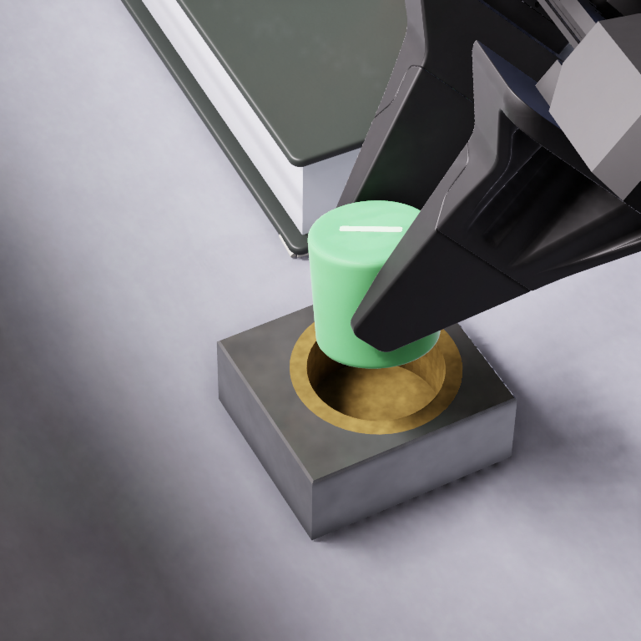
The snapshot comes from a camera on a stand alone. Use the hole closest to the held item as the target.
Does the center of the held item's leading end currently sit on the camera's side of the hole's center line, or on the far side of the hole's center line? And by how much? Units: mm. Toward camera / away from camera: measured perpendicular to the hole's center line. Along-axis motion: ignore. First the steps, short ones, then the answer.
Bottom at (378, 337), hole at (376, 367)
Gap along the axis ≈ 18.9 mm
Pushed straight in, it lands at (376, 390)
Its miss has a component of 23.3 px towards the camera
Scale that way ≈ 3.24 px/mm
Offset = 23.3 / 3.24 = 7.2 mm
=> Camera's side, 7.2 mm
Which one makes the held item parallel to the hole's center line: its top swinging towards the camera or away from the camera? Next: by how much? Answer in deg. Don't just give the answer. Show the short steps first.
Bottom at (378, 337)
20 mm back along its center line: (373, 261)
If it were straight, that would be at (380, 277)
The difference has a component of 17.6 px away from the camera
At about 3.28 px/mm, that's 17.6 / 3.28 = 5.4 mm
Its top leans asin(5.4 / 20) = 16° that way, so its bottom points towards the camera
=> Towards, 16°
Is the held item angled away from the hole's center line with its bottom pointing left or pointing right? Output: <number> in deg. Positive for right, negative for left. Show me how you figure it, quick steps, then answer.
Bottom at (378, 337)
20 mm back along its center line: (373, 261)
If it were straight, that would be at (380, 277)
The difference has a component of 8.3 px left
At about 4.49 px/mm, that's 8.3 / 4.49 = 1.8 mm
Its top leans asin(1.8 / 20) = 5° that way, so its bottom points right
=> 5
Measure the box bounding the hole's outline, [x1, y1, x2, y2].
[306, 315, 445, 420]
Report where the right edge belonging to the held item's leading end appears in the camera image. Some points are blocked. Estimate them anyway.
(440, 334)
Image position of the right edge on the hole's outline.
(445, 370)
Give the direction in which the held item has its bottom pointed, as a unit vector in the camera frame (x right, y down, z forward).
[0.07, 0.84, 0.53]
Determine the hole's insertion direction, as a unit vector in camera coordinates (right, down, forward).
[-0.01, 0.67, 0.74]
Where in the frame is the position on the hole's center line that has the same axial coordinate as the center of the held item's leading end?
(378, 313)
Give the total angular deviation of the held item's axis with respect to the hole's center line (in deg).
17°
